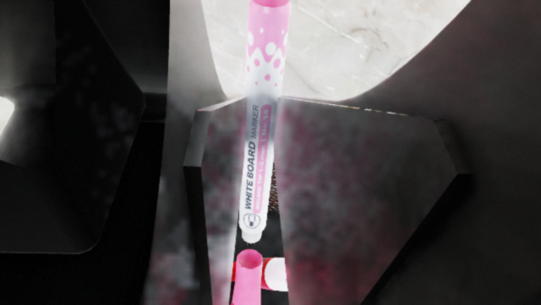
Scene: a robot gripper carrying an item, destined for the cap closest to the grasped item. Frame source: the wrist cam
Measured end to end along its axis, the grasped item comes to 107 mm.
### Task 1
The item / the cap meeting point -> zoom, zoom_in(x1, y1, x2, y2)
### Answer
zoom_in(190, 190, 300, 300)
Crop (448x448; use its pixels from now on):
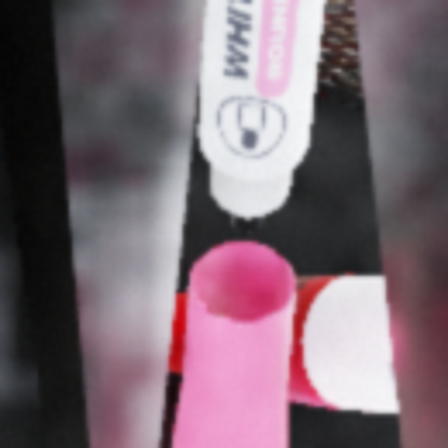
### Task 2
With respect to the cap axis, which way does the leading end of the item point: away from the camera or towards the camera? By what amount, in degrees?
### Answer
away, 9°
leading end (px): (246, 232)
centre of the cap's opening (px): (242, 281)
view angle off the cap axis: 41°
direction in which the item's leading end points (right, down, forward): [-0.08, 0.73, 0.68]
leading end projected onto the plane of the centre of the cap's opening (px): (242, 280)
